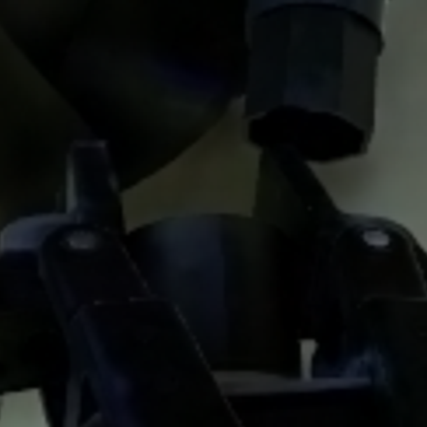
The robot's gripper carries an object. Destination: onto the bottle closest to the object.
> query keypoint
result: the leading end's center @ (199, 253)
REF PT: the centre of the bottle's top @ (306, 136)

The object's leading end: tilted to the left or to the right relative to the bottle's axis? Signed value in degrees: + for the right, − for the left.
-12
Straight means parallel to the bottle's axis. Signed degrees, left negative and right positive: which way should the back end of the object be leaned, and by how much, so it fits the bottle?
-12°
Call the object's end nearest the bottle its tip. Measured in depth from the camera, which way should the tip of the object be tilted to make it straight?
Toward the camera
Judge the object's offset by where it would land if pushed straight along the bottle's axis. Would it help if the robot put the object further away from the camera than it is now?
Yes
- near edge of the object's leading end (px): (197, 212)
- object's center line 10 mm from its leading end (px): (202, 306)
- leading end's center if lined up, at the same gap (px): (291, 274)
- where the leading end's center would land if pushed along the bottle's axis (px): (220, 114)
